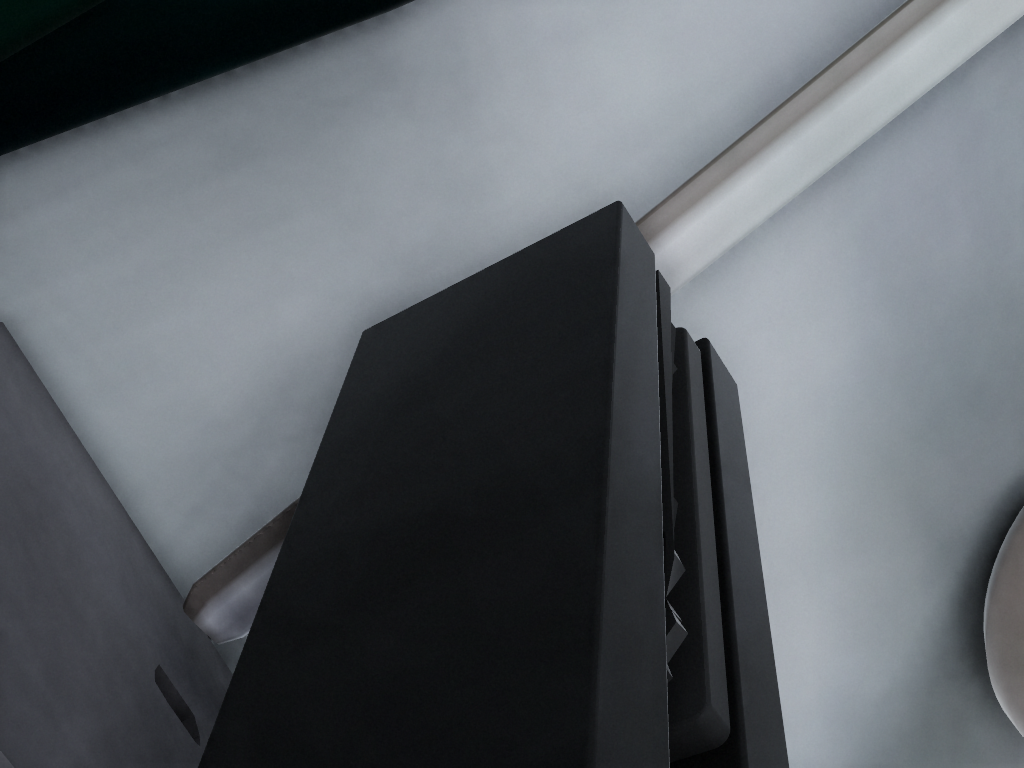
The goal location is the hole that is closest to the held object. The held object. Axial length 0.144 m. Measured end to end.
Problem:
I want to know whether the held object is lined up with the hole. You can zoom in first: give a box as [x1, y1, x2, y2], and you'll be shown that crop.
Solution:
[0, 398, 370, 768]
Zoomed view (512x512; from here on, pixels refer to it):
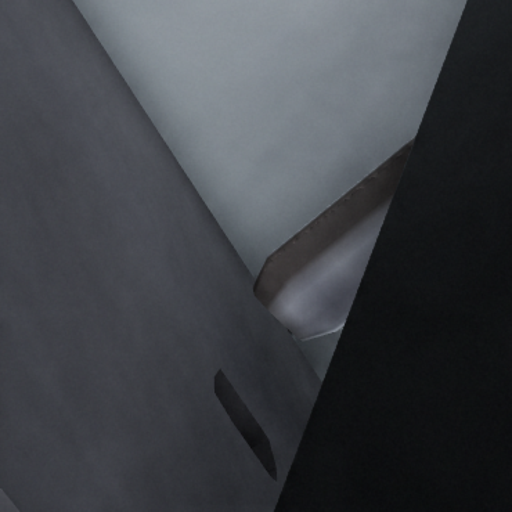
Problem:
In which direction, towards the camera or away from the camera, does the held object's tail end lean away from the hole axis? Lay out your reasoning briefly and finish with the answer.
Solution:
If it were straight, the held object would be seen about 77° from end-on
It's seen about 76° from end-on
Its tail end leans 77 - 76 = 1° towards the camera, so its leading end points away from the camera
Final answer: Towards
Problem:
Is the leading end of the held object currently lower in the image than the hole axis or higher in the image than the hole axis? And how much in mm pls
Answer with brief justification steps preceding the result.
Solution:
Leading end at (276, 309), hole at (245, 422)
Gap along the axis ≈ 6.2 mm
Pushed straight in, it lands at (194, 350)
Its miss has a component of 87.7 px up in the image
Scale that way ≈ 14.23 px/mm
Offset = 87.7 / 14.23 = 6.2 mm
Final answer: Higher, 6.2 mm
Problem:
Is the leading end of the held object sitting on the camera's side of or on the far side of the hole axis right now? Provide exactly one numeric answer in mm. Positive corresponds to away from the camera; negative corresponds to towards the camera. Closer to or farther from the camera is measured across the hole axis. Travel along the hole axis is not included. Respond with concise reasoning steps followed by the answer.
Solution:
Leading end at (276, 309), hole at (245, 422)
Gap along the axis ≈ 6.2 mm
Pushed straight in, it lands at (194, 350)
Its miss has a component of 16.1 px towards the camera
Scale that way ≈ 3.95 px/mm
Offset = 16.1 / 3.95 = 4.1 mm
Final answer: -4.1
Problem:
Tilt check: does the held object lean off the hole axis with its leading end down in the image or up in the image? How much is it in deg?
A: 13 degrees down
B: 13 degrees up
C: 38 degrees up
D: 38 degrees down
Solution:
A
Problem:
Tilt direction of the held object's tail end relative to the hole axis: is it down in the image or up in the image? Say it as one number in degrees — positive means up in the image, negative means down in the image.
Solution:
13
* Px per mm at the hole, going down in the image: 14.1
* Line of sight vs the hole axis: 75 degrees
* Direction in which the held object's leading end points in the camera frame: [-0.78, 0.63, -0.07]
